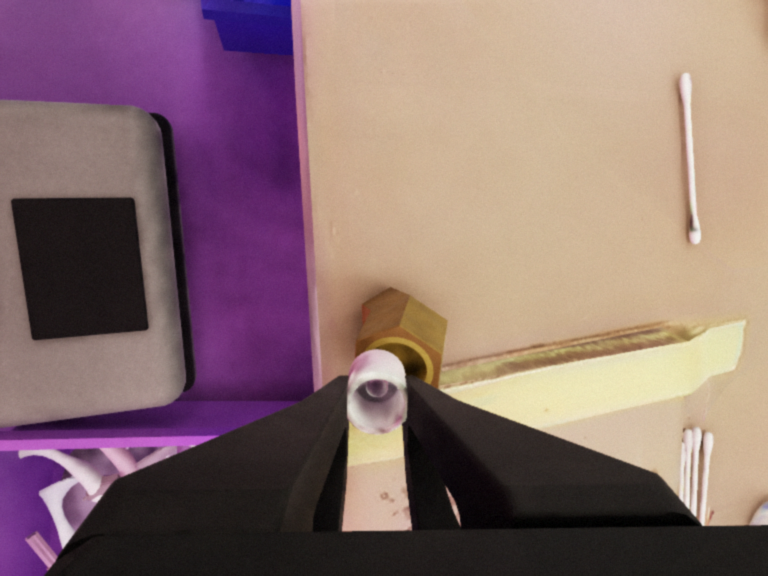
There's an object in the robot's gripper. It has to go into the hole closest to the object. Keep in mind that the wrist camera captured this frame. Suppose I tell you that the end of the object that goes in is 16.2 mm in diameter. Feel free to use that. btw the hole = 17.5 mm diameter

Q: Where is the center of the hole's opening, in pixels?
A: [396, 369]

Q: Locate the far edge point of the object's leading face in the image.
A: [369, 400]

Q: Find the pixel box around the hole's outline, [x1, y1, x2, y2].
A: [367, 342, 426, 393]

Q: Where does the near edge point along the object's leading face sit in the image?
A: [384, 349]

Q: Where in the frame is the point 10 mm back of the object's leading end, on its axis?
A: [377, 391]

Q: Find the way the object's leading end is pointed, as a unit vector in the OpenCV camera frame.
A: [-0.02, -0.21, 0.98]

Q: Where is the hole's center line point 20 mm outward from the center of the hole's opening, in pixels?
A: [382, 414]

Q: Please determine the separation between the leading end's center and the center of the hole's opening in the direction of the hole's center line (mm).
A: 4.4

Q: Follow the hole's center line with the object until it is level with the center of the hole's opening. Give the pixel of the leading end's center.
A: [380, 366]

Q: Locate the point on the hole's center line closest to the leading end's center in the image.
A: [393, 377]

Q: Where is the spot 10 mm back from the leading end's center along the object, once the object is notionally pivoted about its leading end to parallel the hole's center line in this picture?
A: [368, 397]

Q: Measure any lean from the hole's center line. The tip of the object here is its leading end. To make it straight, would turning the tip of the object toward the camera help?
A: Yes

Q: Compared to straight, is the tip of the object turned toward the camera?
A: No

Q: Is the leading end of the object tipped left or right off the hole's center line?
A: left

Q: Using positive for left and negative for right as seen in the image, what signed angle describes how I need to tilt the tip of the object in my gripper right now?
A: -9°

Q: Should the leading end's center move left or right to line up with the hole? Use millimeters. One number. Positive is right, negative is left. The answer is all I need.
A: 4.8

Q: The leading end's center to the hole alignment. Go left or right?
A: right
